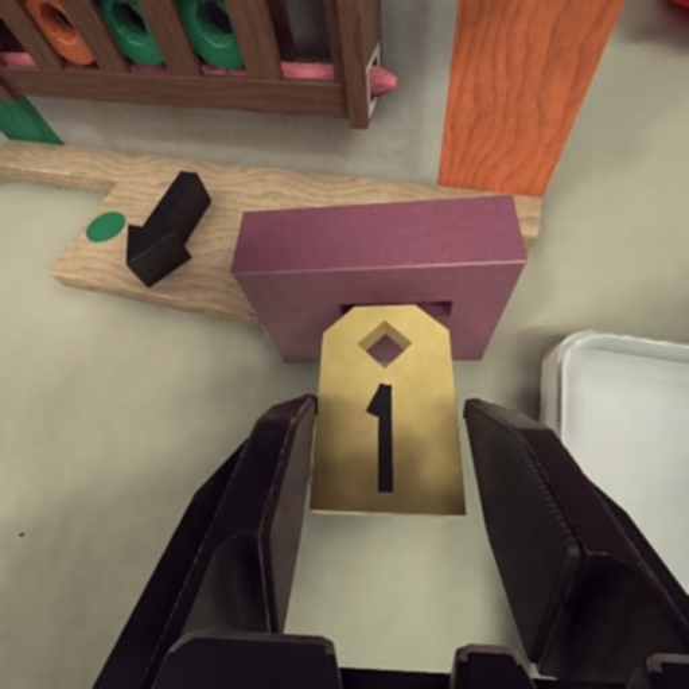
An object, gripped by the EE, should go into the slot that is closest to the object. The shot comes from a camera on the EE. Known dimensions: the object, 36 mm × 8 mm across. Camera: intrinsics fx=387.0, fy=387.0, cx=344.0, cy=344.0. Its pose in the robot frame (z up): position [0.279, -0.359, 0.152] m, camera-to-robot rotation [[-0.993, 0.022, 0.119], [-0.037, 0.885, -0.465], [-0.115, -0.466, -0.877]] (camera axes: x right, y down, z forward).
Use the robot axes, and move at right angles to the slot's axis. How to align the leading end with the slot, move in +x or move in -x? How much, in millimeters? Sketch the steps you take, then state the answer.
Move right ≈ 3.2 mm, along [-1.00, 0.00, 0.00]
Move away from the camera ≈ 10.6 mm, along [0.00, 0.00, -1.00]
x: 3.2 × -1.0 + 10.6 × 0.0 = -3.2 mm
=> 3.2 mm -x
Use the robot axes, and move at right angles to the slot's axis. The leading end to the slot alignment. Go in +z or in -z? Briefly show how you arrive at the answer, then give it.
Move right ≈ 3.2 mm, along [-1.00, 0.00, 0.00]
Move away from the camera ≈ 10.6 mm, along [0.00, 0.00, -1.00]
z: 3.2 × 0.0 + 10.6 × -1.0 = -10.6 mm
=> -z
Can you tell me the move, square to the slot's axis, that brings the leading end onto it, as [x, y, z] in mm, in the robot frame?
[-3.2, 0.0, -10.6]
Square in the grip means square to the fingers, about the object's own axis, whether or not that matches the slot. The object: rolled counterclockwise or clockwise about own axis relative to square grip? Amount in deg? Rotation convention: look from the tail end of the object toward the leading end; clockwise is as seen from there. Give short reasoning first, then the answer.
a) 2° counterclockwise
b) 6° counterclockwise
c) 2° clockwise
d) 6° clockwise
Across its leading end, its midline runs from (350, 313) to (419, 311)
Square in the fingers, that would run from (350, 311) to (419, 313)
So it's rolled about 6° counterclockwise
=> b
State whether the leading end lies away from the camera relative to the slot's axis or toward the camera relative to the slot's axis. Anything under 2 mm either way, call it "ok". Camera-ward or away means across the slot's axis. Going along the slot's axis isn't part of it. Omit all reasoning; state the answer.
toward
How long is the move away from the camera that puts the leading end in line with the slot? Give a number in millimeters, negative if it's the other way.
10.6
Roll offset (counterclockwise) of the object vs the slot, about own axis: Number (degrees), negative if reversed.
0
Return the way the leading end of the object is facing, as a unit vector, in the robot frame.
[-0.01, -1.00, 0.00]
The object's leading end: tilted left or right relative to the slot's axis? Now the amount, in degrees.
0°
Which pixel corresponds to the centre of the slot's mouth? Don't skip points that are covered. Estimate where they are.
(394, 310)
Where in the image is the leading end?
(384, 312)
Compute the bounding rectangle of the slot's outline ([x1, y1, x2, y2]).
[338, 300, 453, 319]
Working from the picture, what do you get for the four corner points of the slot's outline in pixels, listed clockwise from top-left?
(338, 304), (453, 300), (449, 316), (341, 319)
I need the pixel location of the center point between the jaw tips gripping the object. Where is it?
(385, 413)
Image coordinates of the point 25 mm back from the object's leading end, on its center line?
(385, 388)
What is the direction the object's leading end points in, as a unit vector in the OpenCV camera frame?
[0.04, -0.88, 0.47]
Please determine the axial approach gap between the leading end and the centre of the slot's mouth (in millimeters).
7.4
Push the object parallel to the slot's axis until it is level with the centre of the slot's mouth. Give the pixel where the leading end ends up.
(384, 292)
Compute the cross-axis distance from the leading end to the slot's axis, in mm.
11.1
